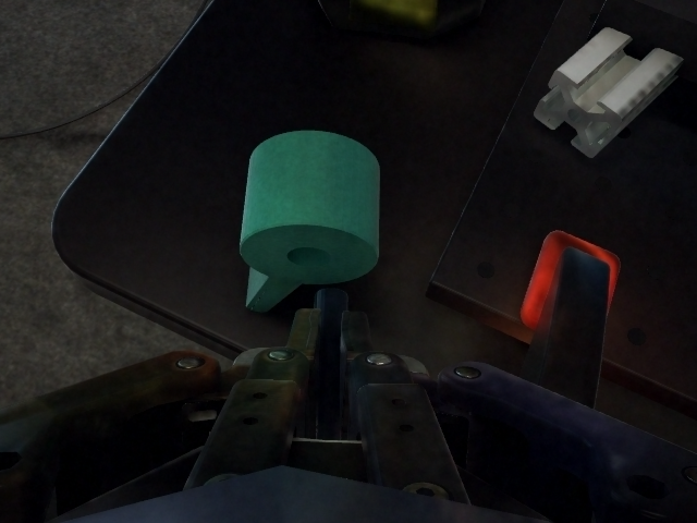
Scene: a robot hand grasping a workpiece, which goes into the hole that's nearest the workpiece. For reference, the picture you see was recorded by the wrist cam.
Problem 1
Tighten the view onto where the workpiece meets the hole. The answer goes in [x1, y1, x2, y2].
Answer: [150, 180, 380, 410]
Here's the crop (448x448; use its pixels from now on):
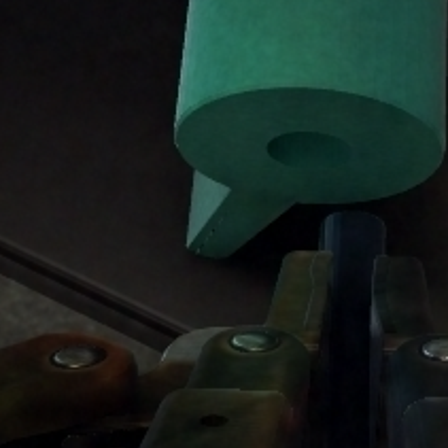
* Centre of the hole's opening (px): (309, 151)
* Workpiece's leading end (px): (352, 224)
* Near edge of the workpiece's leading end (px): (354, 209)
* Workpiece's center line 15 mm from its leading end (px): (349, 314)
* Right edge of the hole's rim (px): (353, 153)
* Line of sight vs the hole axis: 64 deg
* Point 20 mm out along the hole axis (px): (300, 285)
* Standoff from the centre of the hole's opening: 3 mm
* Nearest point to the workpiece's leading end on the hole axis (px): (308, 169)
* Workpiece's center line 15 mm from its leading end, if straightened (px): (348, 318)
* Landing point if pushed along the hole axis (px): (353, 208)

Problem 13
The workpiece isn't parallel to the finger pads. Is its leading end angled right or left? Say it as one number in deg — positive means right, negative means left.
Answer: 0

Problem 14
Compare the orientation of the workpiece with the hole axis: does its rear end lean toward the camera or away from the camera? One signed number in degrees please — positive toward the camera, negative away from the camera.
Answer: 6

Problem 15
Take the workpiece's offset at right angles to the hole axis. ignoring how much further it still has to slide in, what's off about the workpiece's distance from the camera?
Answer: it's too far

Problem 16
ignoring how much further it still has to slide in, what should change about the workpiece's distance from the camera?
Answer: make it closer

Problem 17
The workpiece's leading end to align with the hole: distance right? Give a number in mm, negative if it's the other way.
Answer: -7

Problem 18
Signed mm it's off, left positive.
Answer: -7 mm
